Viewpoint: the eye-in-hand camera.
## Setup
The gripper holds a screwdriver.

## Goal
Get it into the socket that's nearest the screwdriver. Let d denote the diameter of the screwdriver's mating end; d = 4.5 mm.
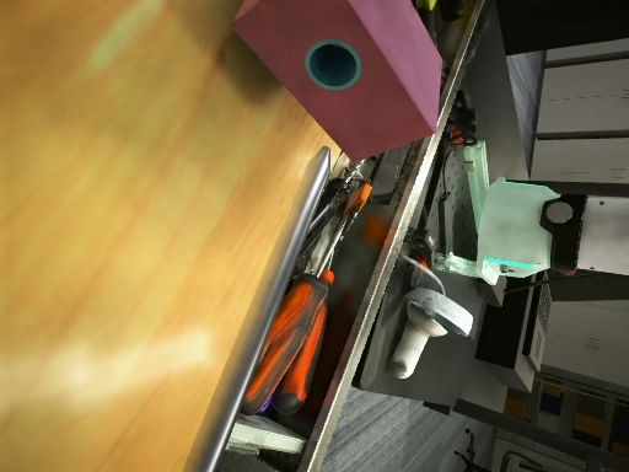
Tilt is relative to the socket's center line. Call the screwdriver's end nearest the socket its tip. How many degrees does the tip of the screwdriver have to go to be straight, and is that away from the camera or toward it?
10.3°, away from the camera

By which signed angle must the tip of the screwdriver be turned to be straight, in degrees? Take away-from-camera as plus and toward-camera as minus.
+10.3°

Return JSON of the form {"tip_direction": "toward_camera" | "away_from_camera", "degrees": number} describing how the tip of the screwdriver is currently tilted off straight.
{"tip_direction": "toward_camera", "degrees": 10.3}

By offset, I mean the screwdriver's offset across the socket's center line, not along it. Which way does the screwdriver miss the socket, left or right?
right

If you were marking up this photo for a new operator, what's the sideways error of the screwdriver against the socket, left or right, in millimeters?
Right, 3.1 mm

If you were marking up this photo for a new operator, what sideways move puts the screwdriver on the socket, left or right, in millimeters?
Left, 3.1 mm

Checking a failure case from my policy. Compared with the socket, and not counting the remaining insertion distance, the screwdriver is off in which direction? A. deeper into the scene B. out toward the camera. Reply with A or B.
A

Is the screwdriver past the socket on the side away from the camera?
Yes

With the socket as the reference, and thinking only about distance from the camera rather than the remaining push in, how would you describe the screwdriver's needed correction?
Closer to the camera

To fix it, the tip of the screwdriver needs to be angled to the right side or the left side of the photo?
It needs to be angled to the left side.

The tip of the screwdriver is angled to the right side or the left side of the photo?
It is angled to the right side.

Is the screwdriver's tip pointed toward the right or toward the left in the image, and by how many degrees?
Toward the right, 5.9°
